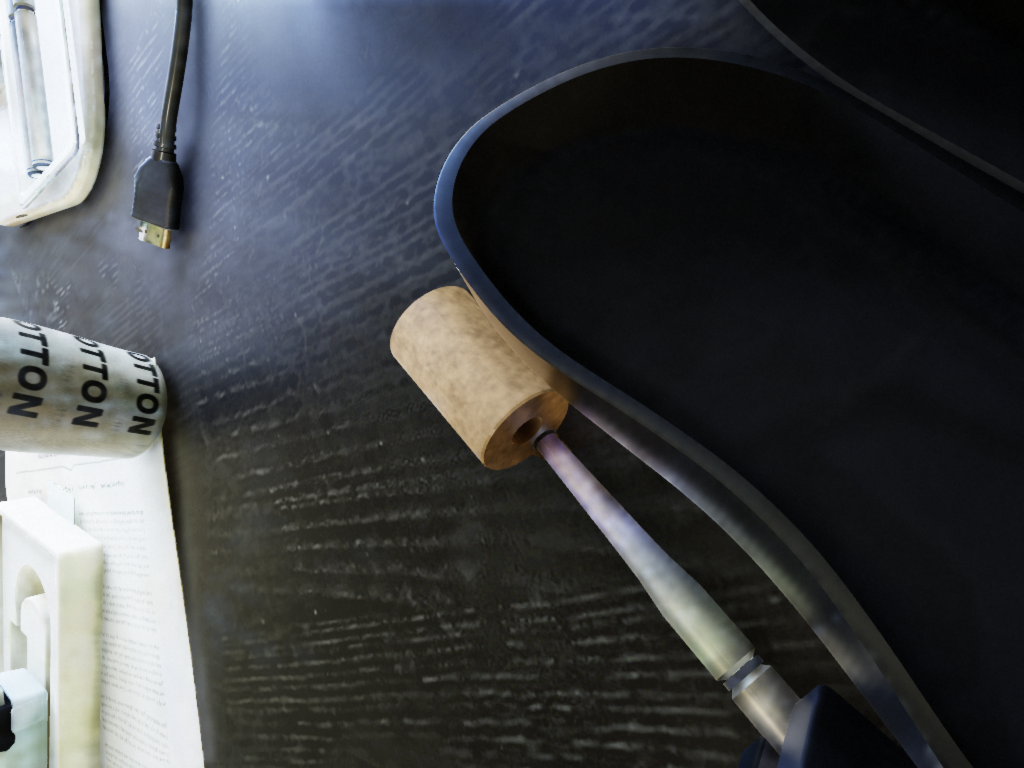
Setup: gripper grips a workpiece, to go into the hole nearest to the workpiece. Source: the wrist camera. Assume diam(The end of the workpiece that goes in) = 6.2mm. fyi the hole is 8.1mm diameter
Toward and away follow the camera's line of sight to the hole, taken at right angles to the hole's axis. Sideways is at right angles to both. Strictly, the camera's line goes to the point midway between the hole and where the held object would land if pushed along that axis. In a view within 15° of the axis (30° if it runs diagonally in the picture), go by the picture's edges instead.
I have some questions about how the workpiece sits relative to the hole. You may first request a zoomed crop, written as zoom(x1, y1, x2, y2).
zoom(510, 390, 670, 550)
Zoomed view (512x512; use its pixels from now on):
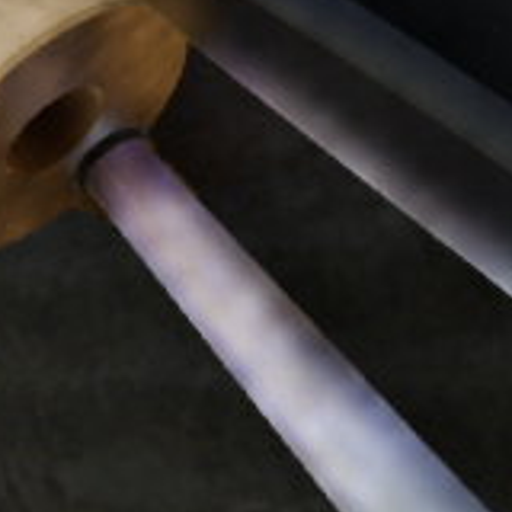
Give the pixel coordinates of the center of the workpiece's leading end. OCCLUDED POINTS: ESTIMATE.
(106, 155)
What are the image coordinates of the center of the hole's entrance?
(54, 132)
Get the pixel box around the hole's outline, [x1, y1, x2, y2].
[5, 87, 102, 177]
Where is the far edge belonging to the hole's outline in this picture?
(72, 151)
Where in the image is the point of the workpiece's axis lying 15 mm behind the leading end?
(243, 316)
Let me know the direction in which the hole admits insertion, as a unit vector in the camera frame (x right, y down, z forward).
[-0.60, -0.65, 0.47]
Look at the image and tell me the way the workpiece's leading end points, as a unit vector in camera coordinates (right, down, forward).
[-0.58, -0.68, 0.45]
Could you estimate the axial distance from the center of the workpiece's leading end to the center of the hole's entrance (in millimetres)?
0
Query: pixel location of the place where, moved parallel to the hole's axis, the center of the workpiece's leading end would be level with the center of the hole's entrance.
(103, 151)
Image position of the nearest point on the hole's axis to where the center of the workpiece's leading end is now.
(58, 136)
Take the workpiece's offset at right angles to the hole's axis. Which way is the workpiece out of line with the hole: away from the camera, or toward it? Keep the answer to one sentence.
It is out of line away from the camera.
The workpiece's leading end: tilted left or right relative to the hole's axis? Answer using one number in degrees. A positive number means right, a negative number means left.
2
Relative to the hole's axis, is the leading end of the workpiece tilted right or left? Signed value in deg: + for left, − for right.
-2
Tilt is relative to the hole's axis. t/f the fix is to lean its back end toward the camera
true
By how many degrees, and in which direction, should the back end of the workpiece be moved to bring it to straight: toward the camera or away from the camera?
2°, toward the camera
